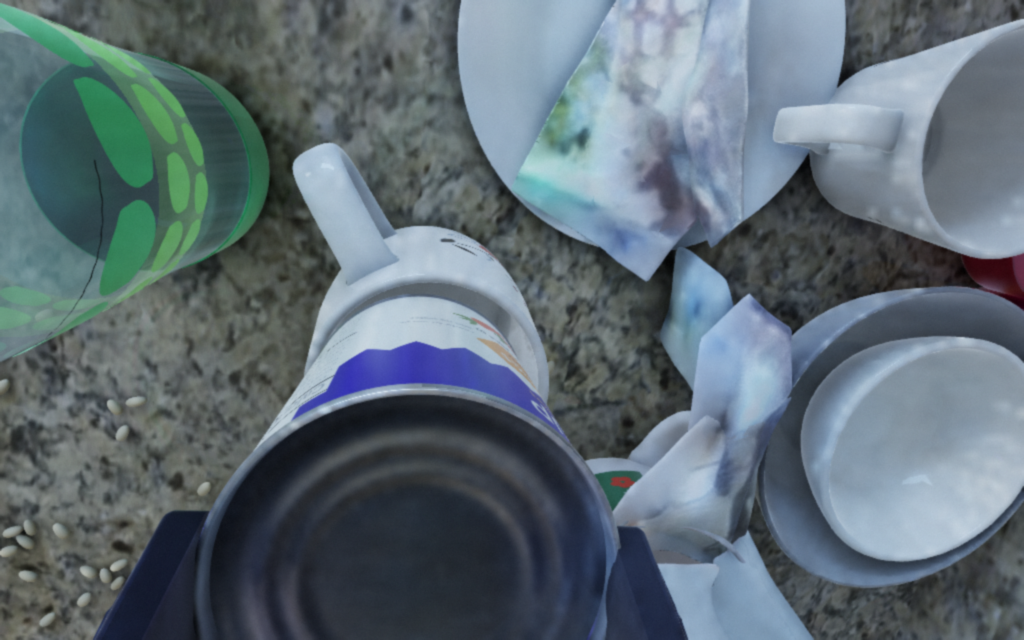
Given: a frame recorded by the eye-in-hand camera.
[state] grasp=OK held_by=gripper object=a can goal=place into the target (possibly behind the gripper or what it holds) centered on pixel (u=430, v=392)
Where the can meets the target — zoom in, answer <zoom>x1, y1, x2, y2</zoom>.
<zoom>130, 100, 670, 640</zoom>
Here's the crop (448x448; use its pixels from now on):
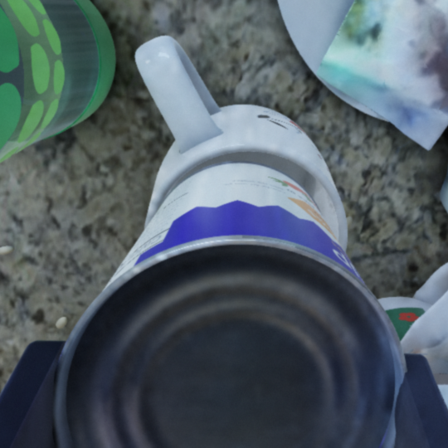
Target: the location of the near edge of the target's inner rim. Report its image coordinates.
[244, 150]
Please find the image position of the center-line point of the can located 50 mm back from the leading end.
[239, 293]
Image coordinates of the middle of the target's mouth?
[248, 242]
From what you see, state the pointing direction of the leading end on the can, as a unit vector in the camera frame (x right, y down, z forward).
[-0.14, -0.18, 0.97]
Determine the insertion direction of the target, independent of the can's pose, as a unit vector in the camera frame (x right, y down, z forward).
[-0.16, -0.28, 0.95]
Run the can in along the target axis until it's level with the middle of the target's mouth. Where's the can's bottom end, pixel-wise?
[239, 242]
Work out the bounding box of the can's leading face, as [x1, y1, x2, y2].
[148, 160, 326, 330]
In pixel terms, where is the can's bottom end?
[240, 247]
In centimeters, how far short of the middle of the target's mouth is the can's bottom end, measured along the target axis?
0.6 cm
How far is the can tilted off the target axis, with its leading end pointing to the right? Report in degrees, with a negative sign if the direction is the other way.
1
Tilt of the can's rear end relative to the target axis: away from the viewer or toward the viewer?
Toward
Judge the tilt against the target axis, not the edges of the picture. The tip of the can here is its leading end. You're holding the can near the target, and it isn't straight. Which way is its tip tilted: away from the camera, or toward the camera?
away
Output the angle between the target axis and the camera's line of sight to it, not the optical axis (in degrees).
23 deg
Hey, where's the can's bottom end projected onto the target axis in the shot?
[249, 247]
